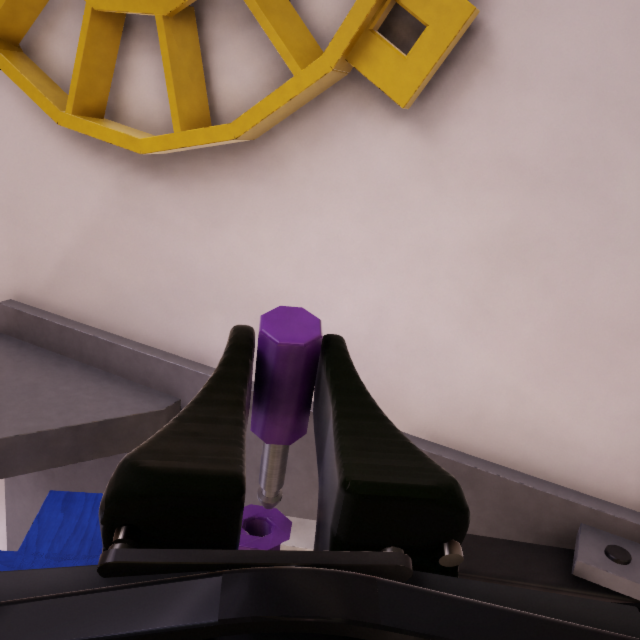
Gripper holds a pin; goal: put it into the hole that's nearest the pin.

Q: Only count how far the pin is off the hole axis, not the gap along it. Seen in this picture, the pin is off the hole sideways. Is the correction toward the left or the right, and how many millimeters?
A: Toward the left, 2.5 mm
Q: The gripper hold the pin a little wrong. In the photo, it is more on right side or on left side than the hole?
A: Right side
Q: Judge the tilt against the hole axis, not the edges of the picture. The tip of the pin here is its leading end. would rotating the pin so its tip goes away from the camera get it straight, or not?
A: no
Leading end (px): x=268, y=504
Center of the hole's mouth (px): x=258, y=526
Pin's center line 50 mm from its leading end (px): x=282, y=394
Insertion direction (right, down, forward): [-0.12, 0.94, 0.31]
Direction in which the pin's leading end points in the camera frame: [-0.13, 0.78, 0.61]
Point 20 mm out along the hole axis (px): x=264, y=473
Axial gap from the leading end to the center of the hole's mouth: 8.3 mm
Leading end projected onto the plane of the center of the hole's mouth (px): x=266, y=525
